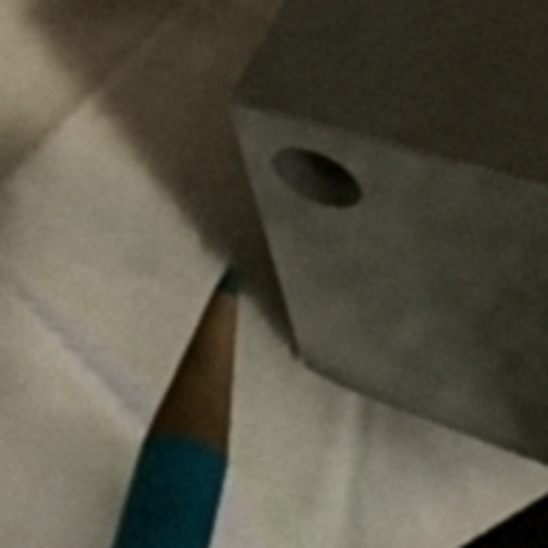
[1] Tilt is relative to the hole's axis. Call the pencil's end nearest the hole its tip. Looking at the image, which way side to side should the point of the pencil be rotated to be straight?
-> Right
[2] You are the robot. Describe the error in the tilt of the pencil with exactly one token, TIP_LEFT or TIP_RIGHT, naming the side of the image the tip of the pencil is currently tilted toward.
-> TIP_LEFT
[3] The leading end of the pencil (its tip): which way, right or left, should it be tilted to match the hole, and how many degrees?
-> Right, 11°
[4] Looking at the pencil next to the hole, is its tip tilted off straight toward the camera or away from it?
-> Its tip is tilted off away from the camera.
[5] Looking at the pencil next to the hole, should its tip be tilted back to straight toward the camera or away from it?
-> Its tip should be tilted back toward the camera.
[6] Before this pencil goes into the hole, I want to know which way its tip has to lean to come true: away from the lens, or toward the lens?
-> Toward the lens
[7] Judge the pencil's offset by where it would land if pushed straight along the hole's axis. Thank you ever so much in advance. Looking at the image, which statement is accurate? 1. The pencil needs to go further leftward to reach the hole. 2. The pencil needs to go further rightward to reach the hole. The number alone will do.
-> 2
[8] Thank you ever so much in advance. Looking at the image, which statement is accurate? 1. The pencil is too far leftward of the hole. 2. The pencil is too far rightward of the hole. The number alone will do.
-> 1
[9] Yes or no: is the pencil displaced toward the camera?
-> No
